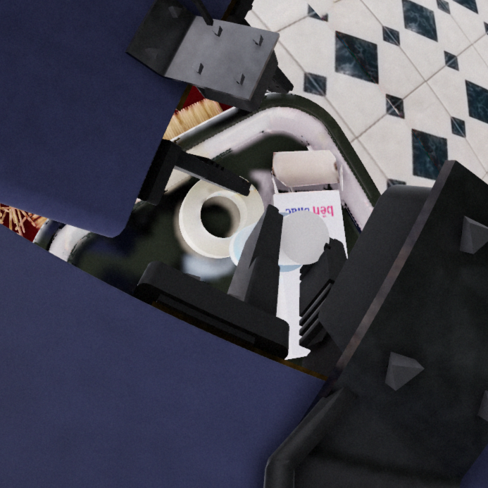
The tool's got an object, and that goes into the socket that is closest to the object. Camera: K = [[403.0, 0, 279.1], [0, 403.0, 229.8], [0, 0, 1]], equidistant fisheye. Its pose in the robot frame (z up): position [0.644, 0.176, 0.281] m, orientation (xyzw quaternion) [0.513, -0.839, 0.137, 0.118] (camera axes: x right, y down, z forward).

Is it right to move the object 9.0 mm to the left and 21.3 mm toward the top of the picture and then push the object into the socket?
No. Tilt the object's back end 4° to the right, pivoting on its leading end. Then make that move, and slide it straight in.

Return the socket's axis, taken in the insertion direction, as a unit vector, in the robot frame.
[0.00, 0.00, -1.00]

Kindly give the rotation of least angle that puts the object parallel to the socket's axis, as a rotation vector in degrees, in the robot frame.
[4, -1, 0]

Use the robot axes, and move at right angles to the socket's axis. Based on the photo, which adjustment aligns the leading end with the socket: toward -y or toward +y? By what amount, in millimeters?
-y, 2.2 mm

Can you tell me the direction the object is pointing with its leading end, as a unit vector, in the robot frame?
[-0.01, -0.07, -1.00]
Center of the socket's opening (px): [224, 213]
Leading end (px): [249, 249]
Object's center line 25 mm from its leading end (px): [260, 247]
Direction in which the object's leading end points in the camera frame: [-0.27, 0.09, 0.96]

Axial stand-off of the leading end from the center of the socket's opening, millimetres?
Hard to tell from nearly end-on: probably 18 to 41 mm. A look from the side would help.
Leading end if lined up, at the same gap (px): [232, 207]
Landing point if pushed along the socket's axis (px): [239, 252]
